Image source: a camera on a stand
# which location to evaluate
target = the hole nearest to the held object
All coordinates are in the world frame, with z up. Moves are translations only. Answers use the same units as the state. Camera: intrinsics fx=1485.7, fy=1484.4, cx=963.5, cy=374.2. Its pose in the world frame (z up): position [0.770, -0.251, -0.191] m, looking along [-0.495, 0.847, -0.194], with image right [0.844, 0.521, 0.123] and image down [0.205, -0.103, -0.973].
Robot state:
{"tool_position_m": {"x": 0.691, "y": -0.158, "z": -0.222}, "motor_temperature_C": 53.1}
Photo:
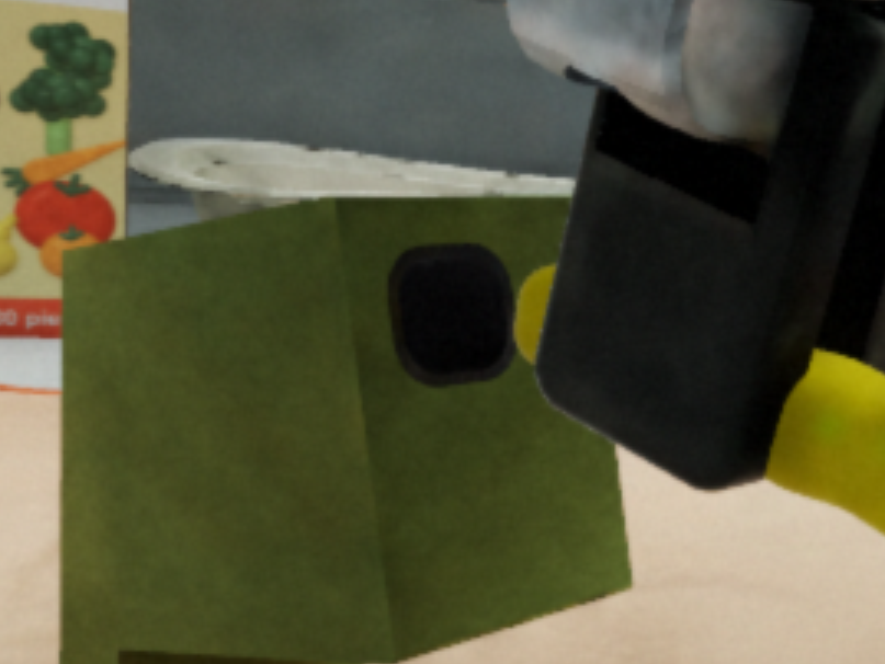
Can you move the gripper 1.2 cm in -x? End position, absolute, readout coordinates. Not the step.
{"x": 0.679, "y": -0.158, "z": -0.222}
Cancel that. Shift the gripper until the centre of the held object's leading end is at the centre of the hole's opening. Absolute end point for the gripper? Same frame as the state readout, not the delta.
{"x": 0.679, "y": -0.158, "z": -0.225}
